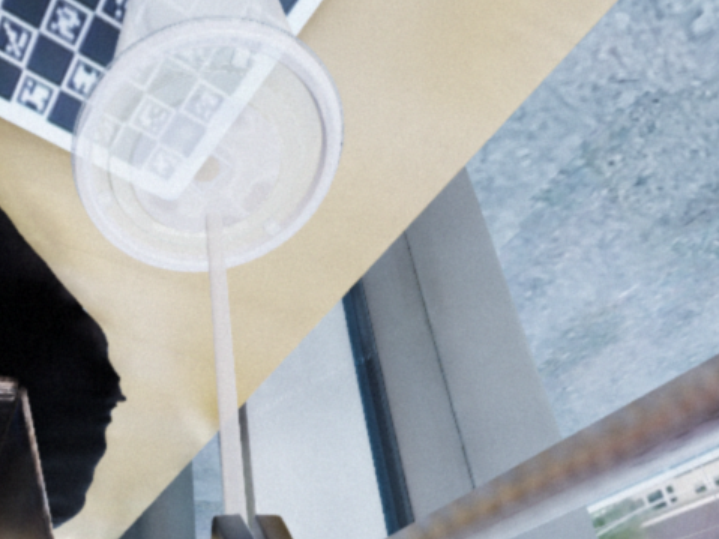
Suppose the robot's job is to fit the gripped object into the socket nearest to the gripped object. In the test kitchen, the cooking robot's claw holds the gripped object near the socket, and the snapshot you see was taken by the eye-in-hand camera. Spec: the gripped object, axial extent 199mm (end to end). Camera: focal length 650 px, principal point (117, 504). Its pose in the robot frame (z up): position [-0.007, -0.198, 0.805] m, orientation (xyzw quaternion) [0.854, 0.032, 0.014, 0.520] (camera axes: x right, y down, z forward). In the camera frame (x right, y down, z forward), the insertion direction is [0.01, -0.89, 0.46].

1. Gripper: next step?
Move the gripped object 2.9 mm left and 2.2 mm towards the camera. Then guide it straight in.
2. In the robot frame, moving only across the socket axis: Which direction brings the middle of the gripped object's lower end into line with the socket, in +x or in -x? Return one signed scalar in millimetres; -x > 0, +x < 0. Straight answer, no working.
+3.4
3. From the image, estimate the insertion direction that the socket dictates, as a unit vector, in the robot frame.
[0.00, 0.00, -1.00]
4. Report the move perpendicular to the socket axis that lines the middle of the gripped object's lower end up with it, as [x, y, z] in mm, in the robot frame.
[-3.4, 1.4, 0.0]
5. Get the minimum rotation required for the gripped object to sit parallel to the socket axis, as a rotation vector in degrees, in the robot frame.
[1, 1, 0]
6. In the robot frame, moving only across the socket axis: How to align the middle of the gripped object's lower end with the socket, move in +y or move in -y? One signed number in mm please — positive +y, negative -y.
+1.4
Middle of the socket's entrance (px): (201, 172)
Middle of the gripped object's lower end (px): (213, 217)
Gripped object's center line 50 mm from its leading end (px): (221, 318)
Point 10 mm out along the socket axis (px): (203, 190)
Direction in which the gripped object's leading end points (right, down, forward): [0.02, -0.88, 0.47]
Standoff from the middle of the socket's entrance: 22.6 mm
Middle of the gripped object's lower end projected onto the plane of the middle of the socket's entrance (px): (209, 176)
